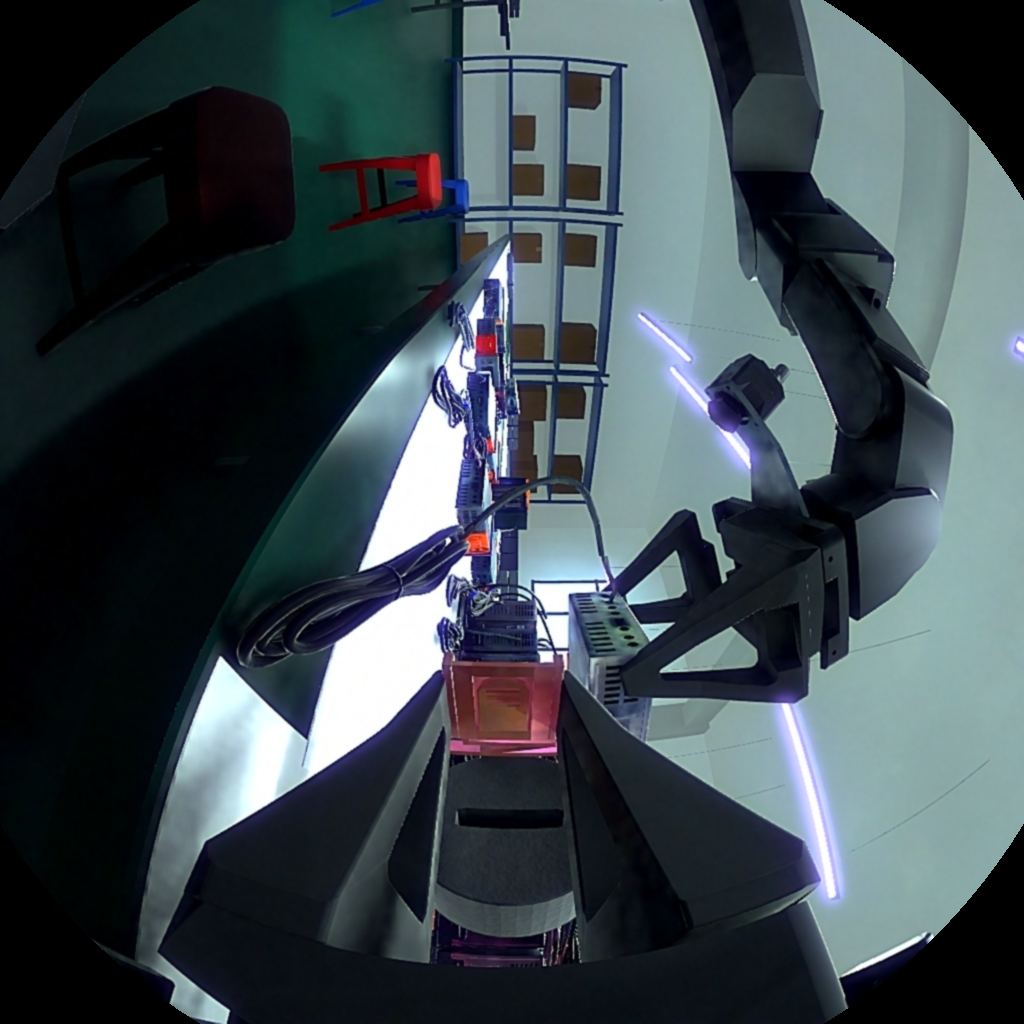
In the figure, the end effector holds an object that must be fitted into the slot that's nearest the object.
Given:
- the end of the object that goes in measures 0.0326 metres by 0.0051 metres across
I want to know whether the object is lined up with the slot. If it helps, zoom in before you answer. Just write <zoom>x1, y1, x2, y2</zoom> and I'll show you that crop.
<zoom>340, 600, 690, 950</zoom>
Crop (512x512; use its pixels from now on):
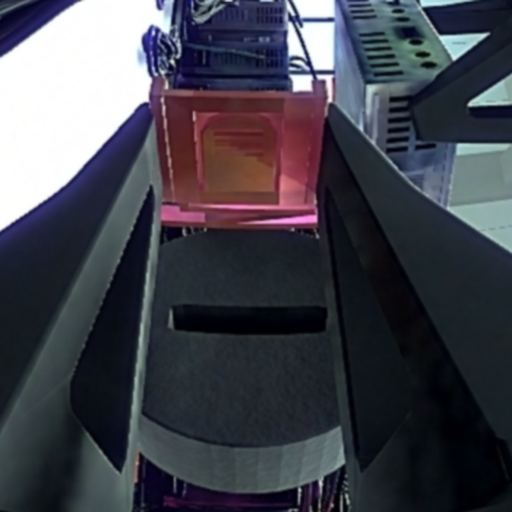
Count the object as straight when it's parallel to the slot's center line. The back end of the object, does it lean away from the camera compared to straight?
No
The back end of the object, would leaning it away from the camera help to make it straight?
Yes
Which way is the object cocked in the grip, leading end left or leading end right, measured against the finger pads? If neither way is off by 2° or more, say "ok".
ok
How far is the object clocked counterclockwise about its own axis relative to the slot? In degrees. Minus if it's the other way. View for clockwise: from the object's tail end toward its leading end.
0
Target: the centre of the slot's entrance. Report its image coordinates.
(249, 320)
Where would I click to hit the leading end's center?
(240, 221)
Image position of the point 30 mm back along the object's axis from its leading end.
(239, 115)
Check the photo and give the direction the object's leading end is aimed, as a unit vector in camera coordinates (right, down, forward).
[0.00, 0.94, 0.34]
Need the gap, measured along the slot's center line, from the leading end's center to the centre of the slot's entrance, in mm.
33 mm
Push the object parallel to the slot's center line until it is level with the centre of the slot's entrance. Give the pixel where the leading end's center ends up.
(240, 321)
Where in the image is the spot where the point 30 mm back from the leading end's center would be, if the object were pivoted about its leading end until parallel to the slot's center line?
(240, 95)
